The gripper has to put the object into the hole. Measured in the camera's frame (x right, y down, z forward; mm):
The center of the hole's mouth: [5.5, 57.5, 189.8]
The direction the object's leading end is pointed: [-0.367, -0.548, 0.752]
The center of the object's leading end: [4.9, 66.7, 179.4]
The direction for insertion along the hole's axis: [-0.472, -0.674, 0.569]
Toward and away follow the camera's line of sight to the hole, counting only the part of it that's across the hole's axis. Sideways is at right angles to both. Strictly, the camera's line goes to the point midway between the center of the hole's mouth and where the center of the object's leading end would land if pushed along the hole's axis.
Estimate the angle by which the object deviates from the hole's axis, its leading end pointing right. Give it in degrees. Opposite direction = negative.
3
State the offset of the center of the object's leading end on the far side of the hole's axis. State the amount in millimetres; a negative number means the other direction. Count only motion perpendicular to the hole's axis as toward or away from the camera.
-3
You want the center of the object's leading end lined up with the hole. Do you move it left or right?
Right
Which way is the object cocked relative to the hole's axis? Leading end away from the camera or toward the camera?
Away
